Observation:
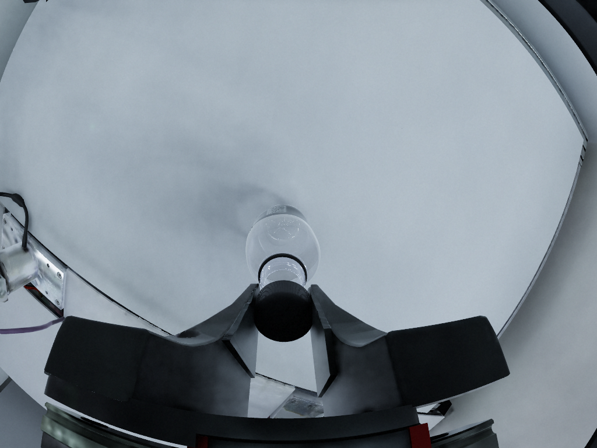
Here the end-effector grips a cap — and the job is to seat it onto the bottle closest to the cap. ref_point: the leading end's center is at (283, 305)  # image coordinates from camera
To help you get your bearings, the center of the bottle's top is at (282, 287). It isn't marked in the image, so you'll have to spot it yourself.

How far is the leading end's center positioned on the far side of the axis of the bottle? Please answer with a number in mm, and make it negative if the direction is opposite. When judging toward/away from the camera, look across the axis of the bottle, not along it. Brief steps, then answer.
Leading end at (283, 305), bottle at (282, 287)
Gap along the axis ≈ 14.4 mm
Pushed straight on, it lands at (283, 292)
Its miss has a component of 4.9 px away from the camera
Scale that way ≈ 1.52 px/mm
Offset = 4.9 / 1.52 = 3.2 mm
=> 3.2

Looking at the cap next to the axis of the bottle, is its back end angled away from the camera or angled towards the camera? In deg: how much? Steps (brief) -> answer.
Leading end at (283, 305)
10 mm back along its center line: (283, 315)
If it were straight, that would be at (284, 315)
The difference has a component of 0.0 px towards the camera
At about 1.66 px/mm, that's 0.0 / 1.66 = 0.0 mm
Its back end leans asin(0.0 / 10) = 0° that way
=> 0°
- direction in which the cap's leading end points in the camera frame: [-0.04, -0.23, 0.97]
